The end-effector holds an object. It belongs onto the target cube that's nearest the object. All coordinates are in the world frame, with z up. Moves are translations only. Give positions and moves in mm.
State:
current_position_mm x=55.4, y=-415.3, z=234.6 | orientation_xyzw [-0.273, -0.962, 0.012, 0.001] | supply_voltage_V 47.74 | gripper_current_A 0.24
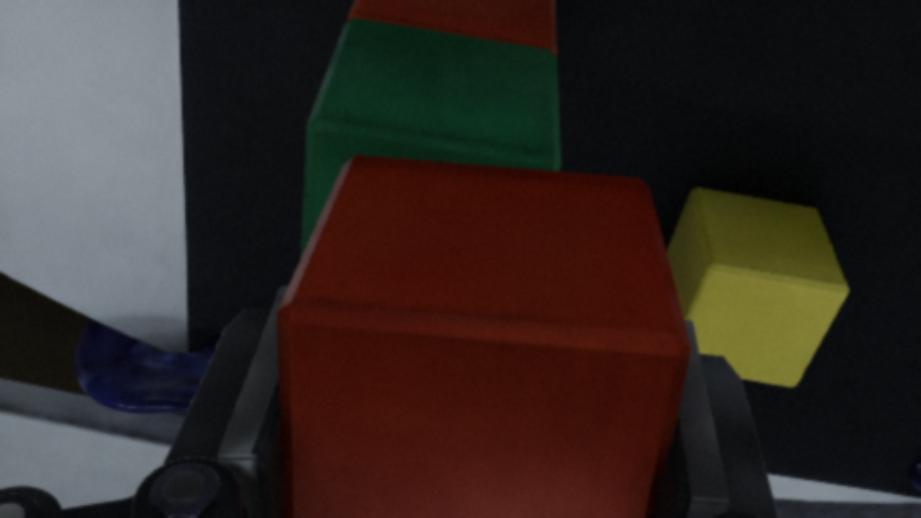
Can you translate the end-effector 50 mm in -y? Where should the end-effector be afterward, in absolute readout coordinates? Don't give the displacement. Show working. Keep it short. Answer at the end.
Now at x=55.4, y=-415.3, z=234.6
Move by x=0.0, y=-50.0, z=0.0
x: 55.4 + 0.0 = 55.4
y: -415.3 - 50.0 = -465.3
z: 234.6 + 0.0 = 234.6
So: x=55.4, y=-465.3, z=234.6
